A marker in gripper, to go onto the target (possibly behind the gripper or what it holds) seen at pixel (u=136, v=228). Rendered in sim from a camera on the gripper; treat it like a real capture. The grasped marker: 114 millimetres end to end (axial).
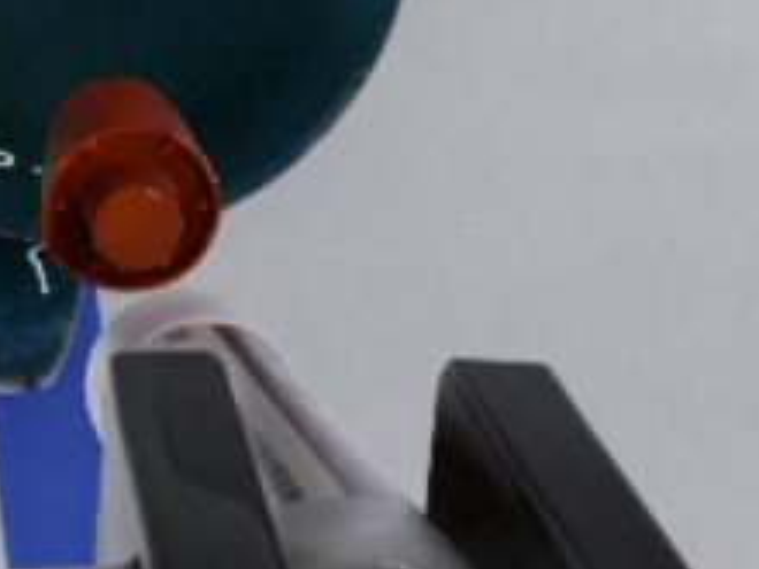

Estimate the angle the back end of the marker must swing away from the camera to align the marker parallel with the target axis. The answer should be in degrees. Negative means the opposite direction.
12
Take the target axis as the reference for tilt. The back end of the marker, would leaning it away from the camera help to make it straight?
Yes
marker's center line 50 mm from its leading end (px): [266, 513]
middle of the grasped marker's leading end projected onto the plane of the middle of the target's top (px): [155, 285]
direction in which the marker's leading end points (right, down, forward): [-0.02, -0.10, 0.99]
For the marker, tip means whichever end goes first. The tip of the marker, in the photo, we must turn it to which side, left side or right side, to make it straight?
right
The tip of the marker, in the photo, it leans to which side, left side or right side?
left
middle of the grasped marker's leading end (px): [181, 383]
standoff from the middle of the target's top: 24.9 mm
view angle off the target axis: 21 degrees
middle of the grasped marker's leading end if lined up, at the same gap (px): [160, 322]
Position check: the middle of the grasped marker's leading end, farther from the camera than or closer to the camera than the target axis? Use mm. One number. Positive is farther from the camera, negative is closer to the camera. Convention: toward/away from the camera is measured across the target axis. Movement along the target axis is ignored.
6.4
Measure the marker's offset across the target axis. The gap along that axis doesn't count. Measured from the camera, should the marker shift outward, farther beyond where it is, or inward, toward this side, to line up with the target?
Inward
